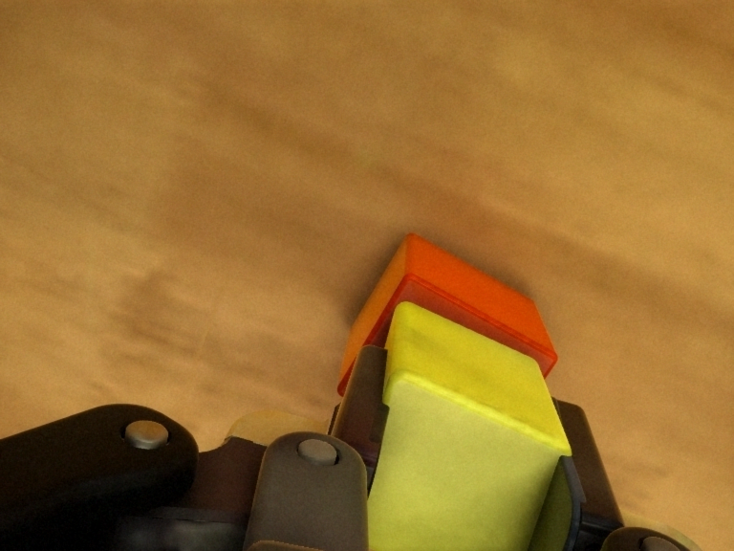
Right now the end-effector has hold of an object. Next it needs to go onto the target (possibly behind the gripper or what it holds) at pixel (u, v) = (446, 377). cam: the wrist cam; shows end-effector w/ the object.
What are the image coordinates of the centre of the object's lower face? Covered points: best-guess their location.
[448, 398]
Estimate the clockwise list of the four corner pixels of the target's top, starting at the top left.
[409, 271], [563, 358], [480, 475], [333, 395]
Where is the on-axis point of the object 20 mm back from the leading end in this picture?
[451, 450]
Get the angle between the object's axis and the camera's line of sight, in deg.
24
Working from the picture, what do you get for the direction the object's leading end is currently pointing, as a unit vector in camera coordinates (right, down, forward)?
[0.07, -0.27, 0.96]
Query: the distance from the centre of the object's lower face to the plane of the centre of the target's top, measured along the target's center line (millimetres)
1.6
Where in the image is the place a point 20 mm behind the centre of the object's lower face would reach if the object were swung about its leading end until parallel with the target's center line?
[452, 453]
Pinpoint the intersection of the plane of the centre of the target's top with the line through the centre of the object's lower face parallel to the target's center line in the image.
[447, 395]
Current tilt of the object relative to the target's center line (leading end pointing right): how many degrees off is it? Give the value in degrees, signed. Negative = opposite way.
0
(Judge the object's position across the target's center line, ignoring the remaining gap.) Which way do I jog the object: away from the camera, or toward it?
toward
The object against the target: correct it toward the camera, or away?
toward the camera
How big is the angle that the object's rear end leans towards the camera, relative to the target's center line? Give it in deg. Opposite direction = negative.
1
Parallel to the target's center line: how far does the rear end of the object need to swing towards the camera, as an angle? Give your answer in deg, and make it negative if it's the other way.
-1
